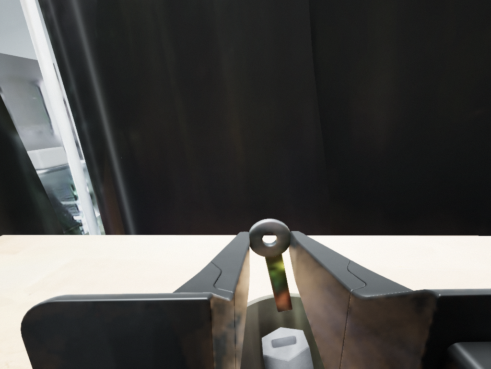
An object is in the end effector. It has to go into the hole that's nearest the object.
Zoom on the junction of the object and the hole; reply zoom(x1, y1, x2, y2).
zoom(210, 219, 360, 369)
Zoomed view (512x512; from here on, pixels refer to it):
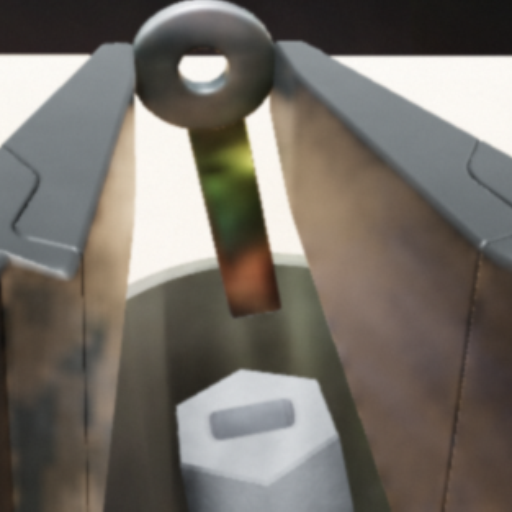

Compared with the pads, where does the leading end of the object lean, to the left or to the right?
right

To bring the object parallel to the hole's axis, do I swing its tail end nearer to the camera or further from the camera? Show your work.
If it were straight, the object would be seen about 63° from end-on
It's seen about 40° from end-on
Its tail end leans 63 - 40 = 23° nearer to the camera, so its leading end points further from the camera
So: further

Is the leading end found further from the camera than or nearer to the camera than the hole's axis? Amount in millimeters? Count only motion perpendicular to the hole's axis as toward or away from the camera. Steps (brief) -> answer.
Leading end at (256, 313), hole at (252, 418)
Gap along the axis ≈ 18.5 mm
Pushed straight in, it lands at (280, 434)
Its miss has a component of 19.5 px nearer to the camera
Scale that way ≈ 4.25 px/mm
Offset = 19.5 / 4.25 = 4.6 mm
So: 4.6 mm nearer

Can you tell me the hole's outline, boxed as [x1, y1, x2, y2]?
[209, 398, 295, 439]

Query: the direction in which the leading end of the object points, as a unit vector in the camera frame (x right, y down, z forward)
[0.22, 0.91, 0.36]
